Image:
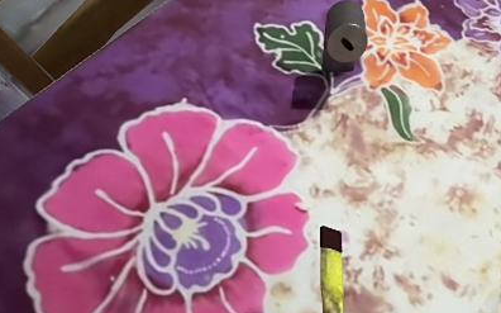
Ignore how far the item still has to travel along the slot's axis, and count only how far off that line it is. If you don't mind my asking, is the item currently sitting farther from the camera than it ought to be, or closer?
closer
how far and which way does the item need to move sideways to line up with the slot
14 mm right
